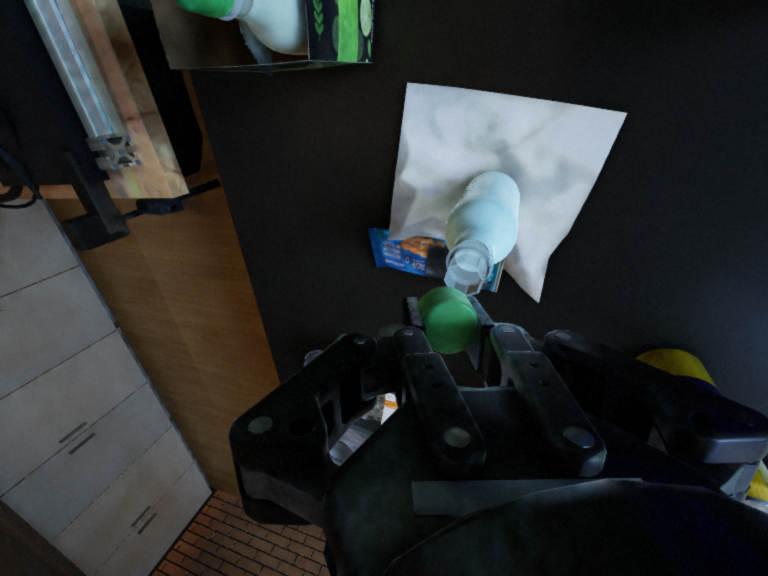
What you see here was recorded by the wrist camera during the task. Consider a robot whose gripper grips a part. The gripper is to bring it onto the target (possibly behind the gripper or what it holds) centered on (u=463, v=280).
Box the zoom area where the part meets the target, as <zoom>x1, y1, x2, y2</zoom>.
<zoom>410, 230, 540, 360</zoom>
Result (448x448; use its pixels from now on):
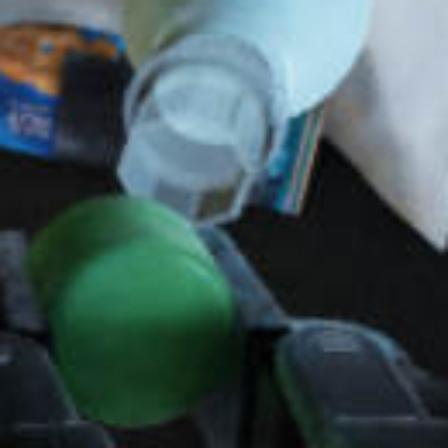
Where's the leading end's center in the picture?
[113, 284]
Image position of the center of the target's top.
[185, 173]
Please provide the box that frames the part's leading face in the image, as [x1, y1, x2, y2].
[18, 194, 207, 369]
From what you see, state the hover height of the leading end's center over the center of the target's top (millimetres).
25 mm
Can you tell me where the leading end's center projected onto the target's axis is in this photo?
[155, 261]
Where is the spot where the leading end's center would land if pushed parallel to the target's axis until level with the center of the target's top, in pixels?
[147, 194]
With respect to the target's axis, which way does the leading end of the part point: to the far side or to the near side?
far side
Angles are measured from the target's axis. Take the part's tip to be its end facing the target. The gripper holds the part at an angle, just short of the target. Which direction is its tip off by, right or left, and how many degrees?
Left, 18 degrees
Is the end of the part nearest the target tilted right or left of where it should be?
left
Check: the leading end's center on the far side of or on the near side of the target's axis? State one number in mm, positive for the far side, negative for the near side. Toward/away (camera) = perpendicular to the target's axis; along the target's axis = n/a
+6
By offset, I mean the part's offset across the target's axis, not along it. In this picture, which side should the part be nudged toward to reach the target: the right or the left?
It should be nudged toward the right.
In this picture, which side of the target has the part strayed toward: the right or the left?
It has strayed toward the left.
